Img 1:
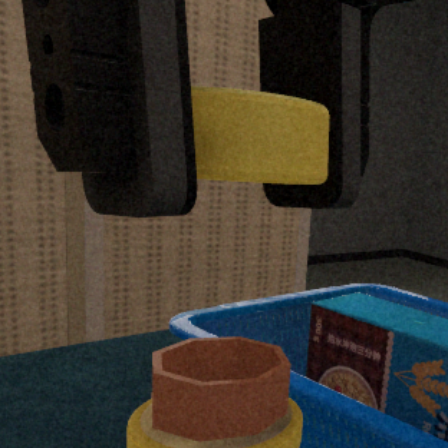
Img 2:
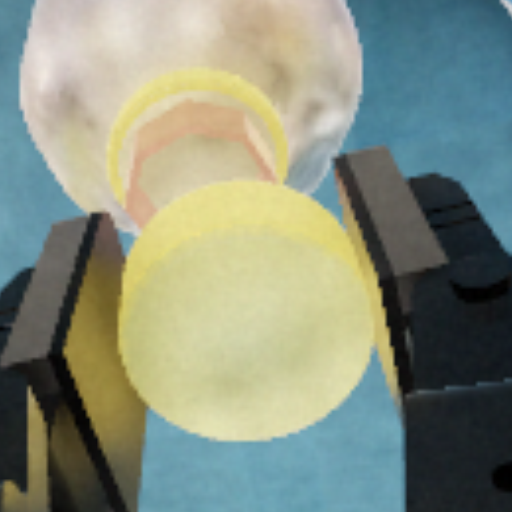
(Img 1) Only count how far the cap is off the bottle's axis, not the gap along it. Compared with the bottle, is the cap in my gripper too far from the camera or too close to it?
It's too far from the camera.
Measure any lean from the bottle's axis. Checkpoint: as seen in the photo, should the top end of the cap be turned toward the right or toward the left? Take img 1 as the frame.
right
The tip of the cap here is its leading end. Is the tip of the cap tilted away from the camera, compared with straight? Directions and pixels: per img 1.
No
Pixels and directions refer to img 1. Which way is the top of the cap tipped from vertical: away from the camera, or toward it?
away
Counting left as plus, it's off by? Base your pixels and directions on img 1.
-2.1 mm
